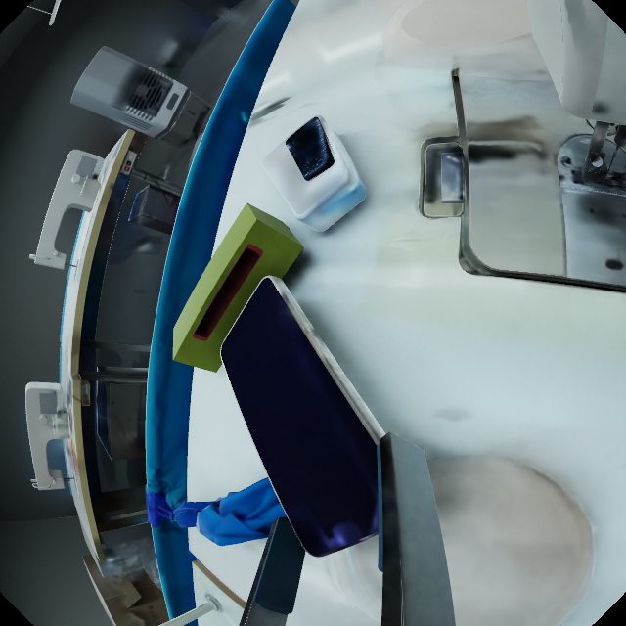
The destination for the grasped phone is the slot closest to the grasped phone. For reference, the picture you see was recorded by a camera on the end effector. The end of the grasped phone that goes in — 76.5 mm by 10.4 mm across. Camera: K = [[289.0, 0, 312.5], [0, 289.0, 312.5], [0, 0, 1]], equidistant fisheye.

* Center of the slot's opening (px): (224, 296)
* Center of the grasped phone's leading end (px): (245, 314)
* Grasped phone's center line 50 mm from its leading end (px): (270, 368)
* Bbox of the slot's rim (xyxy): [194, 247, 261, 338]
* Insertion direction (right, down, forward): [-0.35, -0.58, 0.74]
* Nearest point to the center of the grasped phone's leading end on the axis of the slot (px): (225, 303)
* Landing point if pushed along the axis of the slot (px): (243, 307)
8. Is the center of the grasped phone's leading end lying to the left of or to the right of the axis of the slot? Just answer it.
Right
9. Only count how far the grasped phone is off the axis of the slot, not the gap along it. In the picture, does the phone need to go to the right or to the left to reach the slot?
It needs to go to the left.
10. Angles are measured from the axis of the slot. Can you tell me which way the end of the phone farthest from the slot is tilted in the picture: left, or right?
Right
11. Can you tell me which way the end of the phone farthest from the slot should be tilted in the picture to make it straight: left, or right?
Left
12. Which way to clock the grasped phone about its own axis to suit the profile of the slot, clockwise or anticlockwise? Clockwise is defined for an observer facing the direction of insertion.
Clockwise
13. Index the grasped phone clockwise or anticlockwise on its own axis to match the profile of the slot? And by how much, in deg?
Clockwise, 3°
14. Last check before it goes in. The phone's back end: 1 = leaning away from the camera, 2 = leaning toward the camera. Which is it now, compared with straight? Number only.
1
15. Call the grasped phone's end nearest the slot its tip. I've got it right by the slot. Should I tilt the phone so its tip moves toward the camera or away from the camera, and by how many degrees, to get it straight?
Tip away from the camera, 8°
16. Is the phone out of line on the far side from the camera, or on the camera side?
On the far side from the camera, 12.9 mm.
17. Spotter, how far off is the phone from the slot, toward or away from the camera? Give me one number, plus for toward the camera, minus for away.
-12.9 mm
